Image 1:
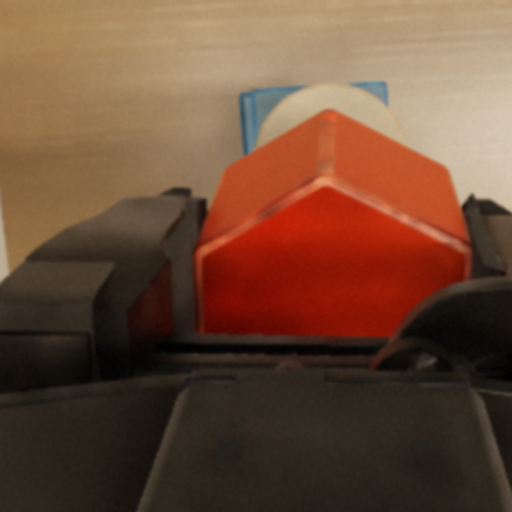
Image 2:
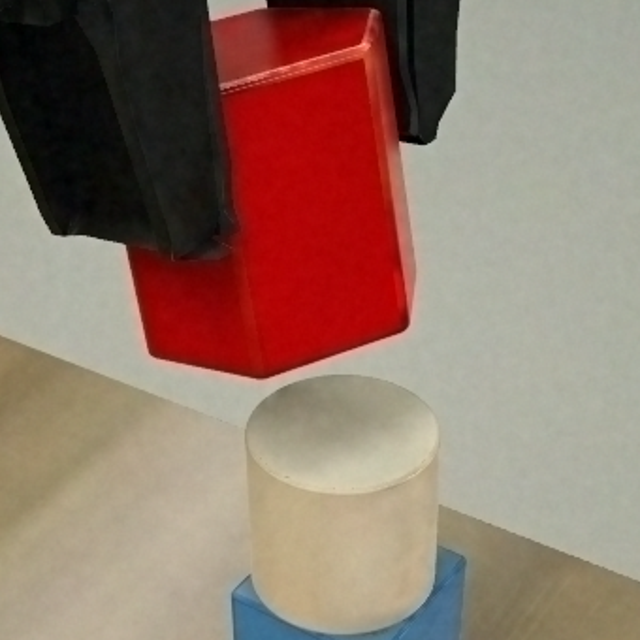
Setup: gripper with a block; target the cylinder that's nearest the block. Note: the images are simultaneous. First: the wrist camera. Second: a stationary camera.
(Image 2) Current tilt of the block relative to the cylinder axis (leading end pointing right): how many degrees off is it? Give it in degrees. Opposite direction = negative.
8

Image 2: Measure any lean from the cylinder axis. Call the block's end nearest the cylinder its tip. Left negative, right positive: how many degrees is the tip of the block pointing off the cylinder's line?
8°

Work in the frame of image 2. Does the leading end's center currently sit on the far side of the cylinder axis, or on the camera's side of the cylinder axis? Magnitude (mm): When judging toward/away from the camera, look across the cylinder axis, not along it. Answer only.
far side, 6 mm

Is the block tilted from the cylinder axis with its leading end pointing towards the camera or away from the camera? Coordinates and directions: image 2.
towards

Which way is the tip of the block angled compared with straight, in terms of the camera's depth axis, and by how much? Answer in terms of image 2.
Toward the camera, 11°
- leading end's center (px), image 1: (334, 229)
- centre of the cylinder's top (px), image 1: (331, 163)
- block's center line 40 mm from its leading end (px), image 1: (329, 325)
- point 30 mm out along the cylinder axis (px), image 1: (339, 172)
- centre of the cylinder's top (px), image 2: (343, 429)
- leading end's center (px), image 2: (285, 317)
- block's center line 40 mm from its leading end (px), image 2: (238, 44)
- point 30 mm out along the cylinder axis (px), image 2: (343, 255)
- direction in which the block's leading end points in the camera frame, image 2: [0.16, 0.87, 0.46]
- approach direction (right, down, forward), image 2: [0.03, 0.78, 0.63]
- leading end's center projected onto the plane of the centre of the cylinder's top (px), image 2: (287, 404)
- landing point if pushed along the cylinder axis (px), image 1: (330, 219)
